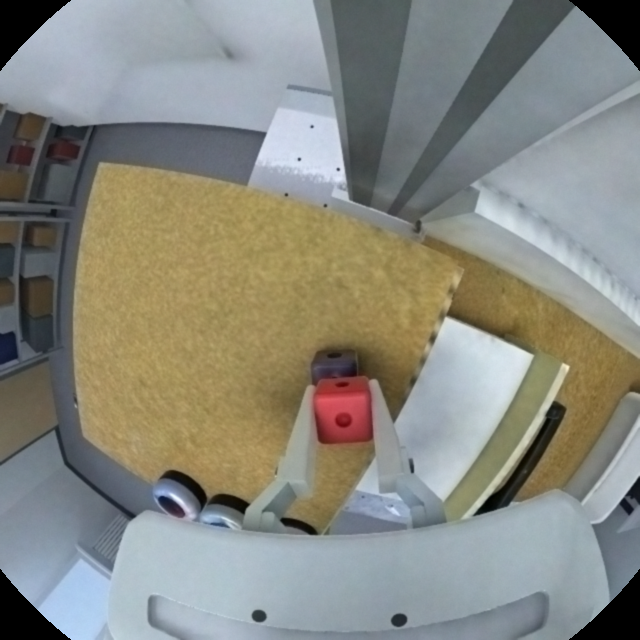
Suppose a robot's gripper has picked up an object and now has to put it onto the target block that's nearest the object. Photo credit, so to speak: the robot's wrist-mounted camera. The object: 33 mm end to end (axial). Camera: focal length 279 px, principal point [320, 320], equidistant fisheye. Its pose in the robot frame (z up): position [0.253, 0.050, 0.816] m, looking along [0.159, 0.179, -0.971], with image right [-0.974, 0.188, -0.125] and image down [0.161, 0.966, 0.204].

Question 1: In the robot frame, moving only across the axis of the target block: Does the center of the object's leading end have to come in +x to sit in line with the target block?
Yes
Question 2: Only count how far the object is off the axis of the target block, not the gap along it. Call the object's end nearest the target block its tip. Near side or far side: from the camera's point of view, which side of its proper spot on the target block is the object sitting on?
Far side
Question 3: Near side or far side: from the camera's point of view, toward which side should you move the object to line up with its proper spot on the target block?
Near side
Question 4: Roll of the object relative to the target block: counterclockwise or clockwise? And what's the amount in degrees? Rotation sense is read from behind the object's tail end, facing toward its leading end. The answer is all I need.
Counterclockwise, 2.0°
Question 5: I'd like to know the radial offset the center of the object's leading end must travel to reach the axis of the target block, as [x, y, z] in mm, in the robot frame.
[7.9, -5.1, 0.0]
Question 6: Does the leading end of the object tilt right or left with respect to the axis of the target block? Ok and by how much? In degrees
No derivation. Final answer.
0.0°
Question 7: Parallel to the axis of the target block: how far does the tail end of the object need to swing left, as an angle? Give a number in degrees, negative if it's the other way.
0.0
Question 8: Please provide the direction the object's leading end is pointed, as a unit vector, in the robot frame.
[0.03, 0.12, -0.99]
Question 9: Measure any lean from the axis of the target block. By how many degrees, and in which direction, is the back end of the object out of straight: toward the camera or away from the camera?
7.0°, toward the camera
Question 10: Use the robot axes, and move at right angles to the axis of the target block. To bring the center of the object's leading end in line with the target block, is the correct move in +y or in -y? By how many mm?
-y, 5.1 mm
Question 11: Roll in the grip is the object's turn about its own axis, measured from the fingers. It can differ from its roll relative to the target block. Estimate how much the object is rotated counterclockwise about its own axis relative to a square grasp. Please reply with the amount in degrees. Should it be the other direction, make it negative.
-1.3
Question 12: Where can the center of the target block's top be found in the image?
[334, 384]
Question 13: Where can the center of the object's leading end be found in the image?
[345, 399]
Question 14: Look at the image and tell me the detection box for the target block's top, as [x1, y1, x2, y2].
[310, 363, 357, 404]
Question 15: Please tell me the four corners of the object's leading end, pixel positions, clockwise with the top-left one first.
[319, 378], [367, 375], [370, 419], [323, 422]
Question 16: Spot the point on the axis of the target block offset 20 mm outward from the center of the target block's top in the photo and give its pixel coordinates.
[331, 397]
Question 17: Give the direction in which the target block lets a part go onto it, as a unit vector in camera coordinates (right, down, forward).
[0.12, -0.20, 0.97]
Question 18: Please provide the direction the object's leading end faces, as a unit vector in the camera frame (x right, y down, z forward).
[0.11, -0.08, 0.99]
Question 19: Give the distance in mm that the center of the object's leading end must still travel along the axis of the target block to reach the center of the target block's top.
15.8 mm
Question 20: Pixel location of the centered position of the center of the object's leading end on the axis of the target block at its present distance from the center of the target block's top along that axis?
[332, 394]
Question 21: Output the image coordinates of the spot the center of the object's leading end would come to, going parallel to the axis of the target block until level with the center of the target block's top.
[346, 389]
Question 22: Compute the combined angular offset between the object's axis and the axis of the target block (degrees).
7.0°
